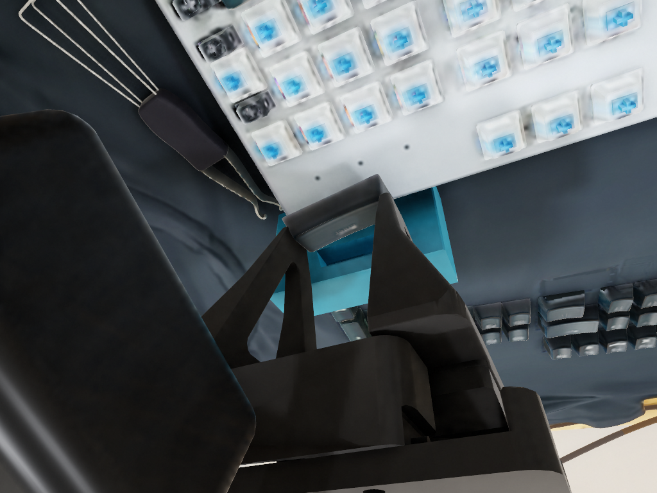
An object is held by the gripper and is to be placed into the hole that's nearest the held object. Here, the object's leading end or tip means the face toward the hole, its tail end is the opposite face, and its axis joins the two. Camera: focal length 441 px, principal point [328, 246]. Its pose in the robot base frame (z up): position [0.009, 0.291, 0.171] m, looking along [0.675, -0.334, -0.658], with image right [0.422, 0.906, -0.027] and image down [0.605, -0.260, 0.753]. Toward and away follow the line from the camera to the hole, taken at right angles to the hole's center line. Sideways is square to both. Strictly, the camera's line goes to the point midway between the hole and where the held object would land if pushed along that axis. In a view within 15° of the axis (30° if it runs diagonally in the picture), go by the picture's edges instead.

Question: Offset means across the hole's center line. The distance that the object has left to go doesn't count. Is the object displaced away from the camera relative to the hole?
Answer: No
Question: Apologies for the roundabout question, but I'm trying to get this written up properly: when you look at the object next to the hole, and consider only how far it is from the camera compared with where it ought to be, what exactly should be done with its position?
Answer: Move it farther from the camera
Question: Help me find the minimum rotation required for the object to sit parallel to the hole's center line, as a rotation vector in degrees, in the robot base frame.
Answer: [0, -11, -1]
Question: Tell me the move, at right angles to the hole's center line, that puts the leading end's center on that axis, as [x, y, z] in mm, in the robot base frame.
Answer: [0.0, -2.5, -5.3]
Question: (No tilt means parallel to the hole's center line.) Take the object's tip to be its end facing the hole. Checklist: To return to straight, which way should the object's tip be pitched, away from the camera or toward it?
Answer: The tip should be pitched 10° toward the camera.
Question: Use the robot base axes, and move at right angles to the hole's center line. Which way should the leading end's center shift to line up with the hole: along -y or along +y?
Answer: -y
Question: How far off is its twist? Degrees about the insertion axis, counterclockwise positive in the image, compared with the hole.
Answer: +7
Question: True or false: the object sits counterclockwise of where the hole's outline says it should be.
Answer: True.
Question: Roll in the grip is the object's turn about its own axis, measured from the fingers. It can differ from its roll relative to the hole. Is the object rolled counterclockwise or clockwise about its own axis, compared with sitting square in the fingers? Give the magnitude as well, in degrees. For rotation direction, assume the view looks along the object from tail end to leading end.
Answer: 7 degrees counterclockwise
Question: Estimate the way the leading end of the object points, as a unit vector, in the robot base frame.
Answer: [0.98, 0.02, -0.19]
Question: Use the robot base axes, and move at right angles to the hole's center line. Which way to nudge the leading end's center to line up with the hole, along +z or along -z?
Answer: -z
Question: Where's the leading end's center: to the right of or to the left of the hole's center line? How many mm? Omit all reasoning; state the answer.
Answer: 0.3 mm right
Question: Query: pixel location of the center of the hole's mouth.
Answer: [360, 247]
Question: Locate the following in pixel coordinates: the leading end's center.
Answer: [349, 228]
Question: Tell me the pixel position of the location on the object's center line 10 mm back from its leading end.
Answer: [339, 216]
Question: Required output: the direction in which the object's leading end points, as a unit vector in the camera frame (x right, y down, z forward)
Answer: [0.44, 0.45, 0.78]
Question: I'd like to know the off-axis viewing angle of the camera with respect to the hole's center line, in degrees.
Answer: 45
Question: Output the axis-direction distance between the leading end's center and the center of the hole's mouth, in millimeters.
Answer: 18.0
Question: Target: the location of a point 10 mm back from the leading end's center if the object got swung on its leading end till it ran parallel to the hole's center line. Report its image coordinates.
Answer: [339, 212]
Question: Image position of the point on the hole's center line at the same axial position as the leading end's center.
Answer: [343, 221]
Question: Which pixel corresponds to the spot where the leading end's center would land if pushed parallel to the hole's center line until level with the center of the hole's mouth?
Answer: [365, 255]
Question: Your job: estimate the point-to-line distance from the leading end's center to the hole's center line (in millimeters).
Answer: 5.9
